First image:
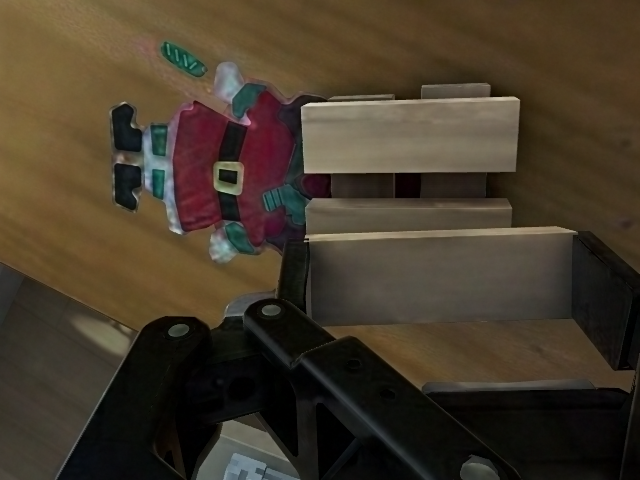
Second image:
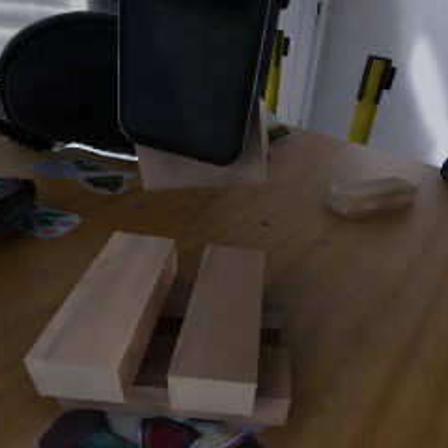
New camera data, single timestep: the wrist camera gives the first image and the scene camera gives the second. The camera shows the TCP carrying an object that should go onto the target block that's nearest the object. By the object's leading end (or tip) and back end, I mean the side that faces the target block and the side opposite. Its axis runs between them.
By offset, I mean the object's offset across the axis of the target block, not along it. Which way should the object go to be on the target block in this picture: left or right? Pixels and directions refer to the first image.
left
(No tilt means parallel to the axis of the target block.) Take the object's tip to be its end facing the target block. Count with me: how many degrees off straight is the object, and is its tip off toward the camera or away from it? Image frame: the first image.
11 degrees, away from the camera.
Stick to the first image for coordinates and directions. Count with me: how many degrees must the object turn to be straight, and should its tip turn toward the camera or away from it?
11 degrees, toward the camera.
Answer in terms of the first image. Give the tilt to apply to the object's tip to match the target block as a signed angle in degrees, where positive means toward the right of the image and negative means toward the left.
+10°
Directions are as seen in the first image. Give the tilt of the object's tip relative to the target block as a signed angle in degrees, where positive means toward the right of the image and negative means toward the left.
-10°
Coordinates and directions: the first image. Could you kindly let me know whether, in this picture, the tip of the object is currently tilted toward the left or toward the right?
The tip is tilted toward the left.
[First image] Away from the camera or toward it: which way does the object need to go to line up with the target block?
away
